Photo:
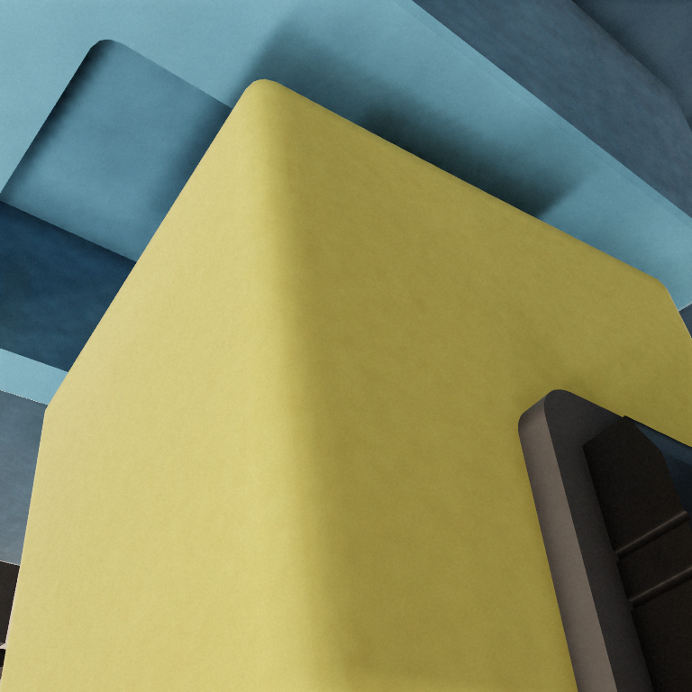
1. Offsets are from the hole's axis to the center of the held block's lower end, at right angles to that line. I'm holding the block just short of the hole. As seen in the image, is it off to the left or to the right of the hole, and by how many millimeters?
To the right, 24 mm
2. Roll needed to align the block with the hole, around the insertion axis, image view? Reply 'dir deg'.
cw 5
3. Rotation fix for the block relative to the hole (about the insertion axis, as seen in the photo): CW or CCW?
CW
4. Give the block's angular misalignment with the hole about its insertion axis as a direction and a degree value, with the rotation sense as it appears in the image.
anticlockwise 5 deg
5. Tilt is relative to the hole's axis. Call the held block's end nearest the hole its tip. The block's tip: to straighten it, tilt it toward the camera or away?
Toward, by 4°.
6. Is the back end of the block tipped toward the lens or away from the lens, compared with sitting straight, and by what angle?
Toward the lens, 4°
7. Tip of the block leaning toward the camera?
No
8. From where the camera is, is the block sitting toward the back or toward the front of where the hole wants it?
front
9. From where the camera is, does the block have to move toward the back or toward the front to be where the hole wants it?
back
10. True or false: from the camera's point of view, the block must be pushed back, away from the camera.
True
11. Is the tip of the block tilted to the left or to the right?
The tip is tilted to the left.
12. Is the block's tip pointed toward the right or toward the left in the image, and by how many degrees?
Toward the left, 3°
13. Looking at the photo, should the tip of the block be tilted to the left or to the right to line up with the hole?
To the right.
